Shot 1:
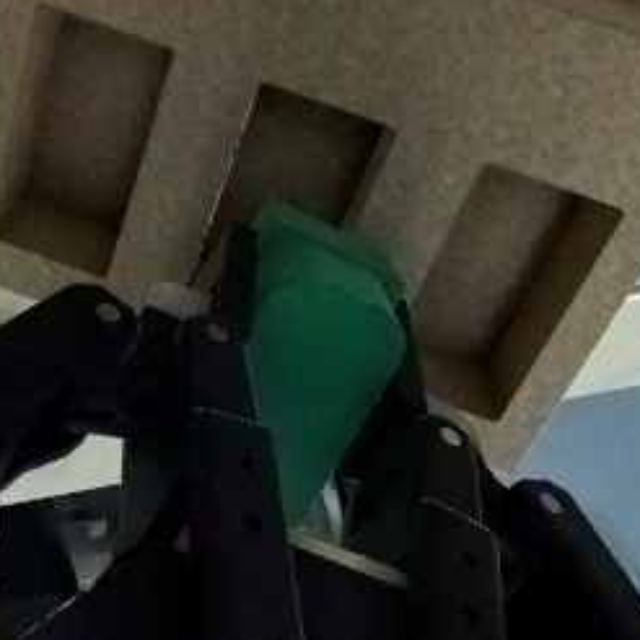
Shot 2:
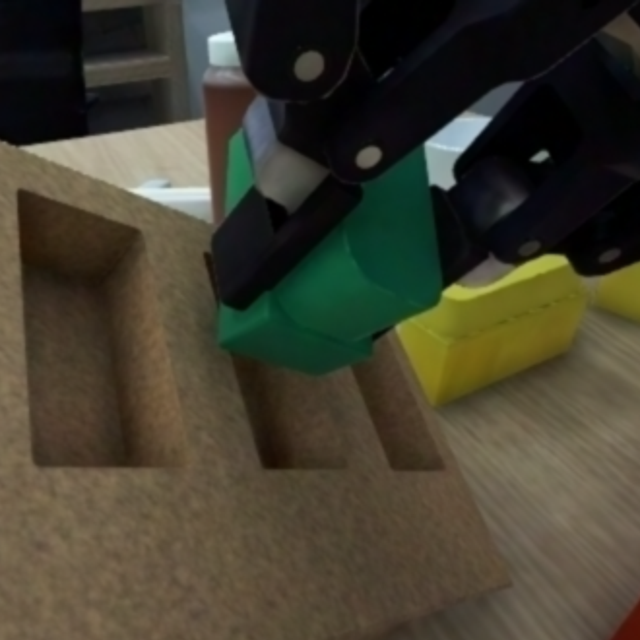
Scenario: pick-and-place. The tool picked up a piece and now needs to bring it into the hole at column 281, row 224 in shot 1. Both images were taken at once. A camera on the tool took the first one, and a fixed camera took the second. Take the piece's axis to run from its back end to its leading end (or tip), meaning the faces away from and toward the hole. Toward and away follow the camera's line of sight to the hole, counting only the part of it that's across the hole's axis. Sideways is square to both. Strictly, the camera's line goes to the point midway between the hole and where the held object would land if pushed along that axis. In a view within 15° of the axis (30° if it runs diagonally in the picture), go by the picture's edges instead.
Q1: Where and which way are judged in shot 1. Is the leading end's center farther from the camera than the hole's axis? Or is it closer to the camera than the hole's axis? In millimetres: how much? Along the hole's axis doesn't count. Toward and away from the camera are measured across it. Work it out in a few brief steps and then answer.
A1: Shot 1: leading end at [263, 341], hole at [281, 224]
Shot 2: leading end at [272, 254], hole at [273, 356]
Let g be the gap along the axis, d the offset away from shot 1's camera, and s the offset to the right in shot 1
s ≈ 2.2 mm
In shot 1 it looks 27.0 mm out along the axis: 0.47 g + 0.88 d - 0.01 s = 27.0
In shot 2 it looks 15.9 mm out along the axis: 0.83 g + 0.23 d - 0.51 s = 15.9
Solving: g = 14.1 mm, d = 23.2 mm
So: farther, 23.2 mm

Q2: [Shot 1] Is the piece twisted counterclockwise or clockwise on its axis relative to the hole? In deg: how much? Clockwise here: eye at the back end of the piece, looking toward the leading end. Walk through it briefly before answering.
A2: Across its leading end, its midline runs from [202, 312] to [323, 369]
Matched to the hole, that would run from [198, 322] to [328, 360]
So it's rolled about 9° clockwise
So: clockwise, 9 degrees

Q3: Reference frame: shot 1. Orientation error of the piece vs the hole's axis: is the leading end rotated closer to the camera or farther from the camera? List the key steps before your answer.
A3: Leading end at [263, 341]
30 mm back along its center line: [274, 405]
If it were straight, that would be at [244, 428]
The difference has a component of 26.0 px closer to the camera
At about 3.97 px/mm, that's 26.0 / 3.97 = 6.5 mm
Its back end leans asin(6.5 / 30) = 13° that way, so its leading end points farther from the camera
So: farther
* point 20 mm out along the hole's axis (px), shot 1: [270, 267]
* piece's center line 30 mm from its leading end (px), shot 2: [356, 194]
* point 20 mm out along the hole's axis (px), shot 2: [328, 316]
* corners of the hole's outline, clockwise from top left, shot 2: [201, 250], [281, 277], [350, 470], [262, 469]
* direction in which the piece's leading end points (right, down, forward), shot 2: [-0.53, 0.30, 0.79]
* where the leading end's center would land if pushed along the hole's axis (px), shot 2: [238, 285]
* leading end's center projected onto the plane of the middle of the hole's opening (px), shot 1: [271, 307]

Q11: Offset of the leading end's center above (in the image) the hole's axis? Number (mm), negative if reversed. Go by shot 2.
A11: +21.2

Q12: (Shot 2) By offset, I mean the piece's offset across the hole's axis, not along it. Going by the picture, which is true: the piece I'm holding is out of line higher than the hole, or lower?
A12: higher

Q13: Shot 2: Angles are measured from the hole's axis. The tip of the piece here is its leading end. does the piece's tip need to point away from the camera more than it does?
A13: no

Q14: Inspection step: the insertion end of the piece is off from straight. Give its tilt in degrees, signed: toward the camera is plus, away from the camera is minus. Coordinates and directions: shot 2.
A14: -14°
